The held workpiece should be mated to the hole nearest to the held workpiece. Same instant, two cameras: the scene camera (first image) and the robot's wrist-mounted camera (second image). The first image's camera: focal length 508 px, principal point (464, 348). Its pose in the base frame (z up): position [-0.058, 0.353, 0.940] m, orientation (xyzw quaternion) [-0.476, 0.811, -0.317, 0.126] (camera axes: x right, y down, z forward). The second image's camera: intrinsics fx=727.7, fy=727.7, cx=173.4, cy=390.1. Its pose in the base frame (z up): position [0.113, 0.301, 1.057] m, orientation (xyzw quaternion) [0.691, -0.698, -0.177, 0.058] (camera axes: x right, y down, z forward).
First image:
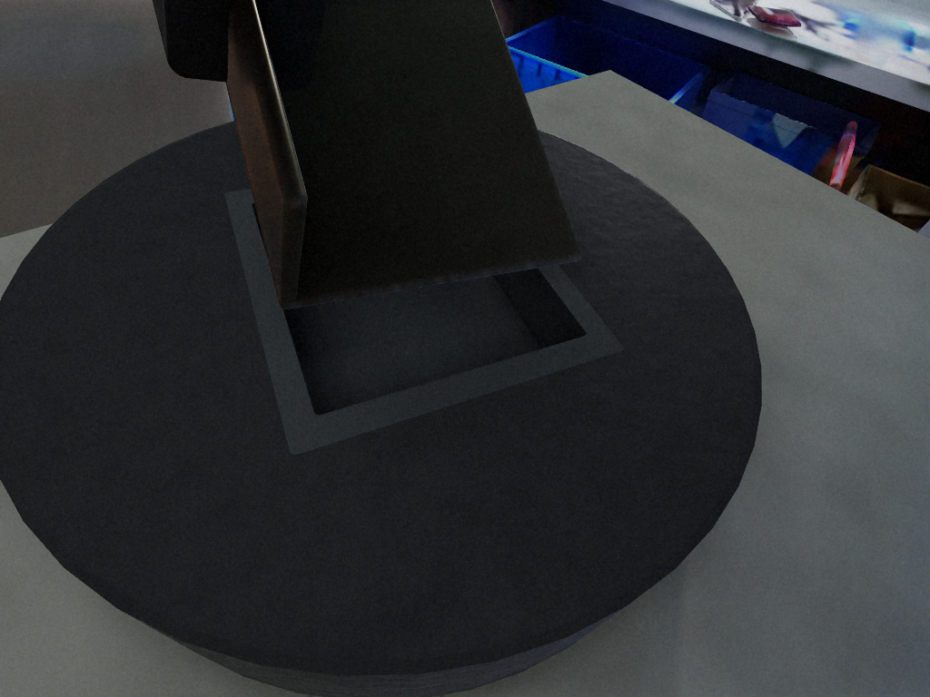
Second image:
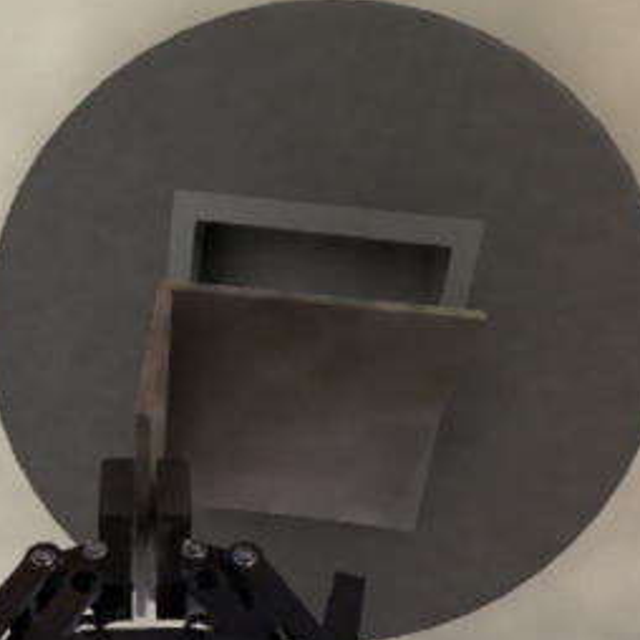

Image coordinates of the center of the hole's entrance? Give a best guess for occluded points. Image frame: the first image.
(407, 264)
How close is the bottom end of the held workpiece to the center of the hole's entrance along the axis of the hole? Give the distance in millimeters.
42.4 mm
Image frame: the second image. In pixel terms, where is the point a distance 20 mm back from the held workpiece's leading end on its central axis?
(292, 478)
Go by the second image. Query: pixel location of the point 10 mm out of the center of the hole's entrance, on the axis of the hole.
(300, 379)
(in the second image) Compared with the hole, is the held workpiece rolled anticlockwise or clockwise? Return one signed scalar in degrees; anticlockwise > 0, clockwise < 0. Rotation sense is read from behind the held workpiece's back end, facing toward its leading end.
-1
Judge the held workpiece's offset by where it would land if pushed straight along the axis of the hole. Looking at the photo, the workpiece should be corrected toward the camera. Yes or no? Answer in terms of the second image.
No
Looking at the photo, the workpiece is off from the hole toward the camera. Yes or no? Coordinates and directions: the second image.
Yes
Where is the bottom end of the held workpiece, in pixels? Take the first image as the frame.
(399, 124)
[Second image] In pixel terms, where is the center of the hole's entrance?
(300, 369)
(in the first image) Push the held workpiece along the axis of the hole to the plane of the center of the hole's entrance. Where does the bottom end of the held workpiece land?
(399, 264)
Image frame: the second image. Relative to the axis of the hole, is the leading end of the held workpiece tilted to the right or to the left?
left
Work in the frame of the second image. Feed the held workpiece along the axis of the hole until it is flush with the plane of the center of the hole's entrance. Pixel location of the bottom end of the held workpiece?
(293, 366)
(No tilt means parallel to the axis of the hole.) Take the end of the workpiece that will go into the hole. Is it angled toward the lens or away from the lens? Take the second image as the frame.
Toward the lens
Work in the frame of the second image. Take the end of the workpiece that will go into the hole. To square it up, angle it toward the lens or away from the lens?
Away from the lens
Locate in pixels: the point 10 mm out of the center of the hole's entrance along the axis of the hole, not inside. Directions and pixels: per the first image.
(407, 237)
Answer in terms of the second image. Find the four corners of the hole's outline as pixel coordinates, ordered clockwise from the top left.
(195, 219), (452, 247), (396, 507), (171, 473)
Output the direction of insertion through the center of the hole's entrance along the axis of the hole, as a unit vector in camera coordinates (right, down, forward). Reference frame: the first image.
[-0.10, 0.63, 0.77]
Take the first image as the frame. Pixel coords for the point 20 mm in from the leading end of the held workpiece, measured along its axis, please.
(422, 56)
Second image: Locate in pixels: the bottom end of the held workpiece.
(292, 416)
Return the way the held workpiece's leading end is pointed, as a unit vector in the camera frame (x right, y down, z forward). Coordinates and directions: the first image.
[-0.34, 0.26, 0.90]
